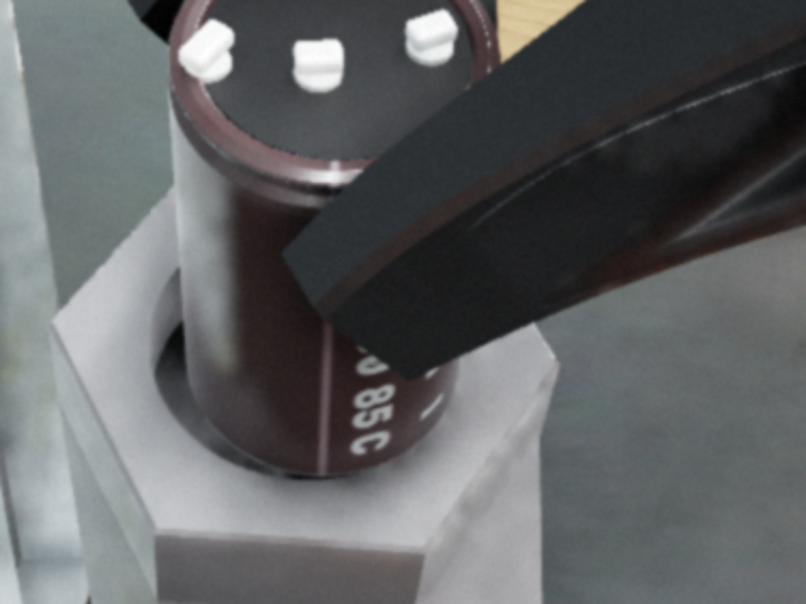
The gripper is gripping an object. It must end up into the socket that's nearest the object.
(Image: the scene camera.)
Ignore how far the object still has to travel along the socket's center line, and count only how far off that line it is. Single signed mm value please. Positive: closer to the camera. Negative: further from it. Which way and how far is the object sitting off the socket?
3.7
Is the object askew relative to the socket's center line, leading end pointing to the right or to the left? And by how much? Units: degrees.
right, 1°
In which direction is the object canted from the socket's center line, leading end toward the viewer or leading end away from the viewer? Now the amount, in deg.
toward, 1°
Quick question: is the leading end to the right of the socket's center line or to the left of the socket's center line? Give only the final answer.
right
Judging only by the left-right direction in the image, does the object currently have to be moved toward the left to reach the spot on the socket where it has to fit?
Yes
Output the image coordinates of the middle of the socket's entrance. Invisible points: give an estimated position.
[306, 341]
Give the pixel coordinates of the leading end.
[323, 363]
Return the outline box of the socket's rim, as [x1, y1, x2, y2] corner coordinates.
[149, 214, 461, 479]
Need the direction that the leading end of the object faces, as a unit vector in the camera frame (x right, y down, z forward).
[-0.08, 0.54, 0.84]
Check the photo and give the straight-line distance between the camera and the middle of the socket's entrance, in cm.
21.5 cm
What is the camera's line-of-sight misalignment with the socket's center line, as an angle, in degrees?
32°
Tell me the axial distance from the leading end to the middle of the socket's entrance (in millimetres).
1.8 mm
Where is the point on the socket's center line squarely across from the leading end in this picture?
[307, 332]
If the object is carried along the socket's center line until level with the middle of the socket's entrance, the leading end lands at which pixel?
[322, 372]
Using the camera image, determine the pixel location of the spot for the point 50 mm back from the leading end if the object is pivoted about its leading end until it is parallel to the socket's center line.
[350, 57]
